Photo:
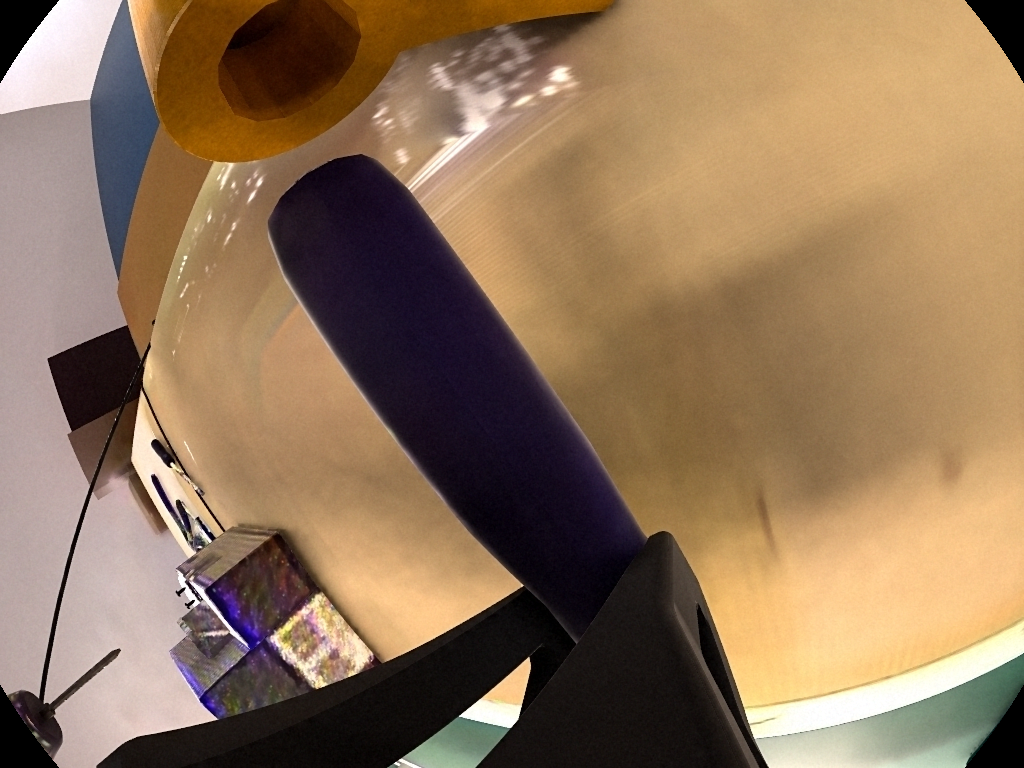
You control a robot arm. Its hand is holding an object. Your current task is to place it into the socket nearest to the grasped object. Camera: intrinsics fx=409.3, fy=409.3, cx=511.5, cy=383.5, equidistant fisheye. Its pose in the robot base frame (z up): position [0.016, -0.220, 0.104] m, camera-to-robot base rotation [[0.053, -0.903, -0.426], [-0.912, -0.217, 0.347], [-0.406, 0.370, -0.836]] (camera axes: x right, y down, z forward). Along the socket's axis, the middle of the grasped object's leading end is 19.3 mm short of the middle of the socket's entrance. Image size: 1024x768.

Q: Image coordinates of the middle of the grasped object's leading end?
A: (317, 190)
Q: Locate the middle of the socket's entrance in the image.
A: (291, 60)
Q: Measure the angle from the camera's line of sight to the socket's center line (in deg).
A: 39 degrees
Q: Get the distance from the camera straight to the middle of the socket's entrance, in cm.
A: 7.3 cm
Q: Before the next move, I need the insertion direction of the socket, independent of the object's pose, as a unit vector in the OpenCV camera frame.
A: [-0.59, -0.80, -0.07]
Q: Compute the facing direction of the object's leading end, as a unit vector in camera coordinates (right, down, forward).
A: [-0.57, -0.80, -0.15]
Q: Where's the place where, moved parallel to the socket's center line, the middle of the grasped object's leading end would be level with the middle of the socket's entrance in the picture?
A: (271, 120)
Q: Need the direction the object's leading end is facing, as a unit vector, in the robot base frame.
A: [0.76, 0.65, 0.06]
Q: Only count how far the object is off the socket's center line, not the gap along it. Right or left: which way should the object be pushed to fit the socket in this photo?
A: It should be pushed to the right.
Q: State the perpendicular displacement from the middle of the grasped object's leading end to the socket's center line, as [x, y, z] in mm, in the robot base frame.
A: [8.3, -8.6, 2.7]
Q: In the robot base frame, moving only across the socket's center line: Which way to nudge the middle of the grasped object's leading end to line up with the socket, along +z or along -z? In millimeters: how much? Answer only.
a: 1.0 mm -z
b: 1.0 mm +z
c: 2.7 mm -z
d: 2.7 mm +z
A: d
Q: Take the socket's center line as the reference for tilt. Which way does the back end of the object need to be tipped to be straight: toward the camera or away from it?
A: The back end needs to be tipped toward the camera.
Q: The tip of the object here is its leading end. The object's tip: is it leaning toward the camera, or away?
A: toward
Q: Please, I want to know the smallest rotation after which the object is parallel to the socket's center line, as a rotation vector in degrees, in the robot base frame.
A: [-2, 3, 3]
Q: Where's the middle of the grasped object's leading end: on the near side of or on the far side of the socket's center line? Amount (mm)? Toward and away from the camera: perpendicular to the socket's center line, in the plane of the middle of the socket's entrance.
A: Far side, 9.1 mm
